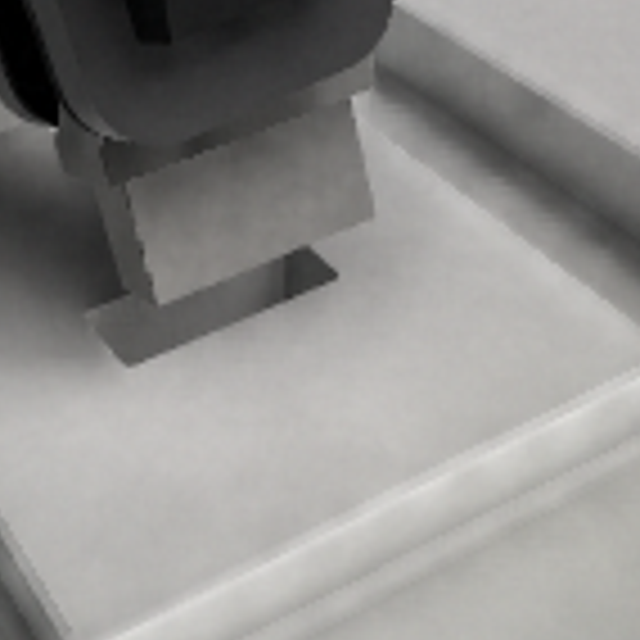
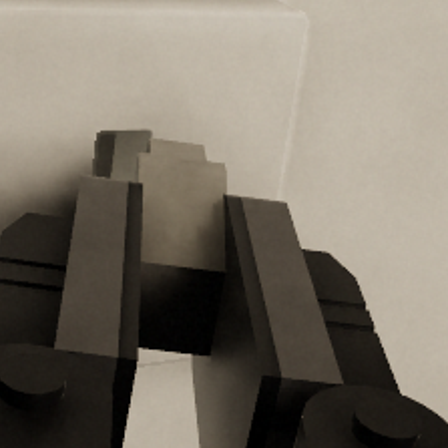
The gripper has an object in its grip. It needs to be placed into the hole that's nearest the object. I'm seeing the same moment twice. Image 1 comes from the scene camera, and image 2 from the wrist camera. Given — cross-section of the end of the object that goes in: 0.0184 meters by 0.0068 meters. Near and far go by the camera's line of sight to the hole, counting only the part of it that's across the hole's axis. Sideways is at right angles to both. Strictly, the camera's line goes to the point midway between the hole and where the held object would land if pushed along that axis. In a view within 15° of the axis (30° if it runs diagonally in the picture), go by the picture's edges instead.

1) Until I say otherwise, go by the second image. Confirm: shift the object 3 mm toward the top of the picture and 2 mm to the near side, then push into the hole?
No. That move goes the wrong way. Tilt the object's rear end 15.9° toward the top of the picture and 18.7° to the far side, pivoting on its leading end. Move the object 3 mm toward the bottom of the picture and 2 mm to the near side. Then push it straight in.
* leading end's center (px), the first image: [249, 253]
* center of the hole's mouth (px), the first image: [212, 294]
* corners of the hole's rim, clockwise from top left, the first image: [82, 312], [289, 228], [341, 275], [126, 367]
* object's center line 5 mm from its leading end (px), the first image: [232, 189]
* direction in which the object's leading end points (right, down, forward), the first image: [0.28, 0.89, 0.36]
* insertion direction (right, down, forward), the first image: [0.09, 0.71, 0.70]
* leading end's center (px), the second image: [164, 211]
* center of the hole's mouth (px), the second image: [116, 204]
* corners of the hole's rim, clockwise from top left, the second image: [97, 131], [152, 129], [134, 271], [80, 276]
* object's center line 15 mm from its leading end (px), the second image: [169, 264]
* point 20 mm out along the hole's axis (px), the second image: [189, 273]
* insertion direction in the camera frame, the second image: [-0.43, -0.34, 0.84]
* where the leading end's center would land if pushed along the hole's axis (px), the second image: [144, 193]
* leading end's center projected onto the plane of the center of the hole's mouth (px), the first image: [250, 314]
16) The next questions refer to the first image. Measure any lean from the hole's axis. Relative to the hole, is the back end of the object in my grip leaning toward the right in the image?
No
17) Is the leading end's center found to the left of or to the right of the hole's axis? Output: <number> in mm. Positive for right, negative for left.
3
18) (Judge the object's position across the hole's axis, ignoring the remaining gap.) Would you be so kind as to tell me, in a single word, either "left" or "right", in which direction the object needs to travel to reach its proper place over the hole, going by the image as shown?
left
